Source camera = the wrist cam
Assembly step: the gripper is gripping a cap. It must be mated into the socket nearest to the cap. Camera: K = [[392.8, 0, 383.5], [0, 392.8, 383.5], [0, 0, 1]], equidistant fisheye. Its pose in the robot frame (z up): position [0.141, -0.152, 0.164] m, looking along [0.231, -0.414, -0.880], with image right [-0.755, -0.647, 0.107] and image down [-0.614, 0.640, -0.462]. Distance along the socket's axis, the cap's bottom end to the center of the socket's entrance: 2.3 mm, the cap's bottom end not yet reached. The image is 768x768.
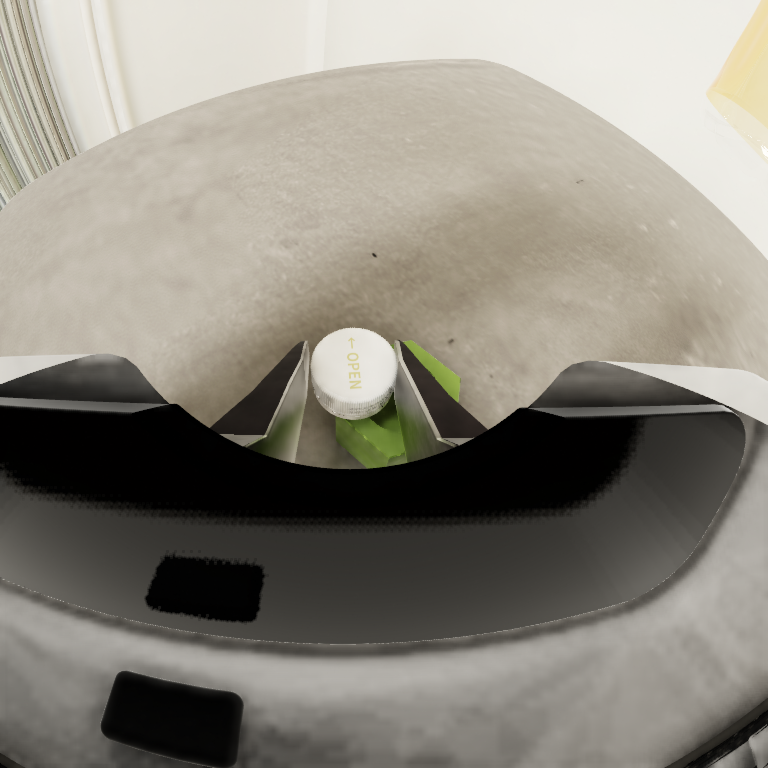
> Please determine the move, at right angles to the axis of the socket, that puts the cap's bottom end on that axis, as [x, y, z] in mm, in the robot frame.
[-15.7, -10.0, 0.0]

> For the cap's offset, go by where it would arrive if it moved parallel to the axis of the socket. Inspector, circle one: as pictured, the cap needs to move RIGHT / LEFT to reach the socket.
Right

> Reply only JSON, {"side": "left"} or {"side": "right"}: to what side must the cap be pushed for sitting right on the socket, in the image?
{"side": "right"}
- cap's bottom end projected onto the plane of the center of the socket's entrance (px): (353, 385)
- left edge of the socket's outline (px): (360, 385)
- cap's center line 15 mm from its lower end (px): (354, 362)

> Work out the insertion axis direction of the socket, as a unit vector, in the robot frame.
[0.00, 0.00, -1.00]
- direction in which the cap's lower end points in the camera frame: [-0.10, 0.45, 0.89]
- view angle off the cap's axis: 27.0°
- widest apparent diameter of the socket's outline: 82 px
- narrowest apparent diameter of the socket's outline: 73 px
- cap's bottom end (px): (353, 382)
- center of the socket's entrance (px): (401, 394)
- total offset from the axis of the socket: 18.5 mm
